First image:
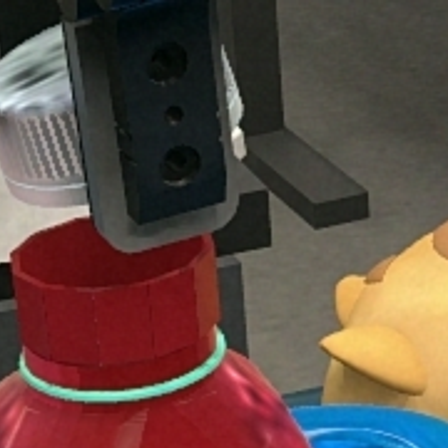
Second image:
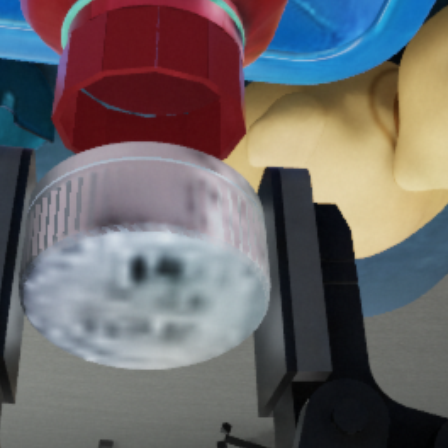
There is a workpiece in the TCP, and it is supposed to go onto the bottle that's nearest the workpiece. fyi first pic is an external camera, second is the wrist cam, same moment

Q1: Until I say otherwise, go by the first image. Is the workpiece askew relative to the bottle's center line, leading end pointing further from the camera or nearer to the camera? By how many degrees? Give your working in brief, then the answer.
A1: Leading end at (123, 143)
10 mm back along its center line: (104, 89)
If it were straight, that would be at (117, 85)
The difference has a component of 1.2 px nearer to the camera
At about 1.96 px/mm, that's 1.2 / 1.96 = 0.6 mm
Its rear end leans asin(0.6 / 10) = 3° that way, so its leading end points further from the camera
Final answer: 3 deg further

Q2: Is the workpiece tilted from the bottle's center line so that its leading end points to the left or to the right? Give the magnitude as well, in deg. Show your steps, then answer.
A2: Leading end at (123, 143)
10 mm back along its center line: (104, 89)
If it were straight, that would be at (117, 85)
The difference has a component of 13.8 px to the left
At about 6.27 px/mm, that's 13.8 / 6.27 = 2.2 mm
Its rear end leans asin(2.2 / 10) = 13° that way, so its leading end points to the right
Final answer: 13 deg right

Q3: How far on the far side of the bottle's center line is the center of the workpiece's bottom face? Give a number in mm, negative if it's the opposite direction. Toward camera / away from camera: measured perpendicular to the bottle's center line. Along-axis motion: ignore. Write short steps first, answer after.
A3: The first image: leading end at (123, 143), bottle at (110, 249)
The second image: leading end at (144, 227), bottle at (149, 126)
Let g be the gap along the axis, d the offset away from the first image's camera, and s the offset to the right in the first image
s ≈ 3.8 mm
In the first image it looks 16.9 mm out along the axis: 0.93 g + 0.38 d = 16.9
In the second image it looks 0.0 mm across the axis (right is positive): 0.94 d - 0.34 s = 0.0
Solving: g = 17.6 mm, d = 1.4 mm
Final answer: +1.4
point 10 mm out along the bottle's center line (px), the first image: (104, 193)
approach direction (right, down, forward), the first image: [0.14, 0.88, 0.46]
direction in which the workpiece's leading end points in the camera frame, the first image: [0.36, 0.80, 0.48]
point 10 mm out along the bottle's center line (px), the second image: (147, 175)
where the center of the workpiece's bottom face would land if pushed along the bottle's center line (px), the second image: (148, 139)
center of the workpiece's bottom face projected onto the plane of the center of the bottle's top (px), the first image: (133, 244)

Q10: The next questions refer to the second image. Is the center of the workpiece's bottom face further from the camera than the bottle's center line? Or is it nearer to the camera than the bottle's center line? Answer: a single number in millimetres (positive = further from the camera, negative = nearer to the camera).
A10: +4.1

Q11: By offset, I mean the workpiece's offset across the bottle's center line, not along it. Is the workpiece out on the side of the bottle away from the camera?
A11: Yes
